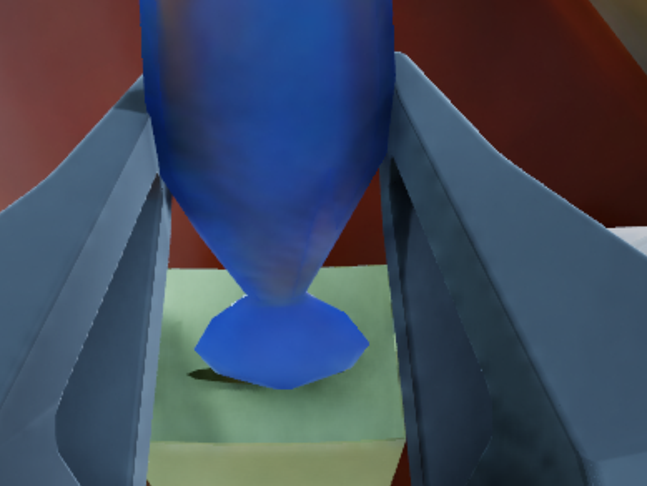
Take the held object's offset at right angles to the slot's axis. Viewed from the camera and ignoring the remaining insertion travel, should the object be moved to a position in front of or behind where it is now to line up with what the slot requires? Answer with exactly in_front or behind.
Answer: behind
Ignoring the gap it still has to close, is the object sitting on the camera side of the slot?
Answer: Yes
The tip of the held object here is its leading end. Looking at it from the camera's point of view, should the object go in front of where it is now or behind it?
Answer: behind
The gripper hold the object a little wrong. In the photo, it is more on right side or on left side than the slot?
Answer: Right side
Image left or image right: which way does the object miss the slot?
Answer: Image right
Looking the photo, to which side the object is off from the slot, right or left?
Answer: Right
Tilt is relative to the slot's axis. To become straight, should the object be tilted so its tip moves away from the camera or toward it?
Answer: It should be tilted so its tip moves toward the camera.
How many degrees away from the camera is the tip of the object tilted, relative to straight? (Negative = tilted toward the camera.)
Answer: 1.7°
